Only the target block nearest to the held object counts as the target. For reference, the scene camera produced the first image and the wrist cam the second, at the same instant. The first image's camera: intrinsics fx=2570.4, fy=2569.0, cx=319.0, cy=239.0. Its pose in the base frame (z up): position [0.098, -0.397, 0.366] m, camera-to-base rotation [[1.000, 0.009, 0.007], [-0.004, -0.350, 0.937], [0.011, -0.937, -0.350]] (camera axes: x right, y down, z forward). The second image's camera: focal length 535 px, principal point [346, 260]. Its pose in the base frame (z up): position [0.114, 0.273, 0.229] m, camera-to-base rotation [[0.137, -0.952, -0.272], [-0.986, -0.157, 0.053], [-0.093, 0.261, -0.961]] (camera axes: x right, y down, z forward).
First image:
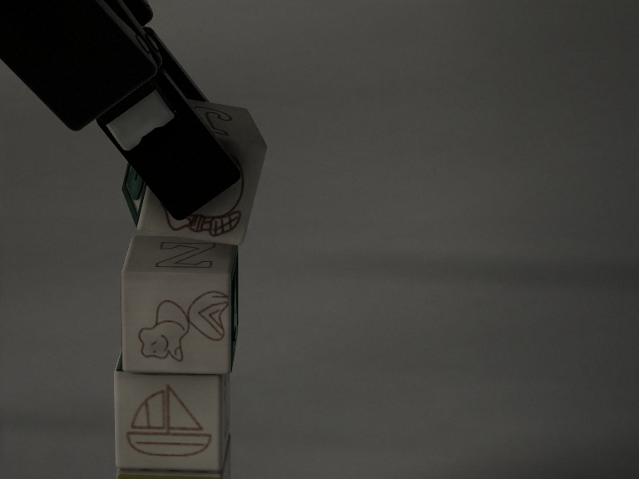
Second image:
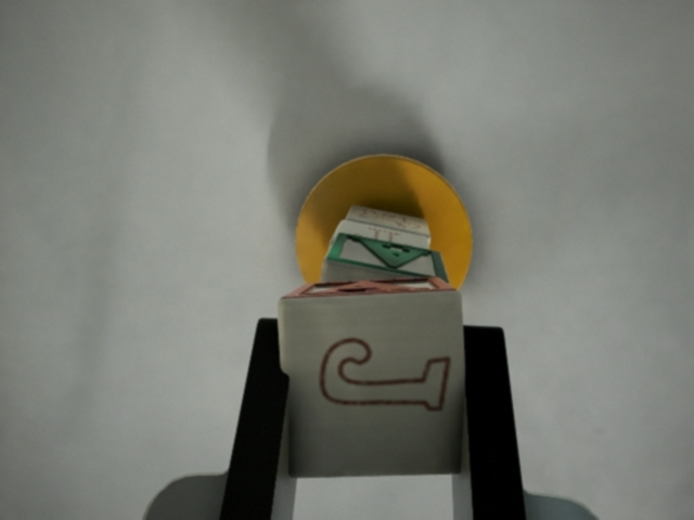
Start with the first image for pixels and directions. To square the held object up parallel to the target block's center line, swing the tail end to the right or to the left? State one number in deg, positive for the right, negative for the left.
-13
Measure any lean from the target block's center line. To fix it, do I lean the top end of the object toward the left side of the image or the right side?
Left side
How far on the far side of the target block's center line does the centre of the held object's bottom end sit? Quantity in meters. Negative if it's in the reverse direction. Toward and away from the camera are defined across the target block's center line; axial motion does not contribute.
0.000
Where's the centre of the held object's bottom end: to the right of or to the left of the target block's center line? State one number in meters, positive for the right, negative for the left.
0.000
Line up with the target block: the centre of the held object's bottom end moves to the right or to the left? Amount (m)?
0.000 m
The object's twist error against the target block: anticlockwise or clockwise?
The twist error is anticlockwise.
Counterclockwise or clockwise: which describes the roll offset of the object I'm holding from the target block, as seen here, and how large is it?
Counterclockwise, 14°.
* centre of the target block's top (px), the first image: [180, 253]
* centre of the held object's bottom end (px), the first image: [181, 218]
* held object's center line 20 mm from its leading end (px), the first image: [197, 151]
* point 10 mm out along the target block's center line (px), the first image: [180, 219]
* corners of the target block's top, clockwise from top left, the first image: [130, 233], [238, 235], [231, 274], [119, 272]
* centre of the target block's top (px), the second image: [374, 331]
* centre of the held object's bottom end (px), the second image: [374, 348]
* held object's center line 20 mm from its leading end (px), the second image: [373, 371]
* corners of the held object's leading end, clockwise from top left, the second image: [302, 283], [441, 276], [448, 415], [310, 419]
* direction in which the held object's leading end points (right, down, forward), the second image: [0.06, -0.04, 1.00]
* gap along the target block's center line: 0.010 m
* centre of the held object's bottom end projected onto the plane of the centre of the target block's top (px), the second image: [376, 330]
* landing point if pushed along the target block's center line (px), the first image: [181, 254]
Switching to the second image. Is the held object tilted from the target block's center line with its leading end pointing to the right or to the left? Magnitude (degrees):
0°
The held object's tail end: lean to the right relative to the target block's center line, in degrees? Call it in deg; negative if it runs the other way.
0
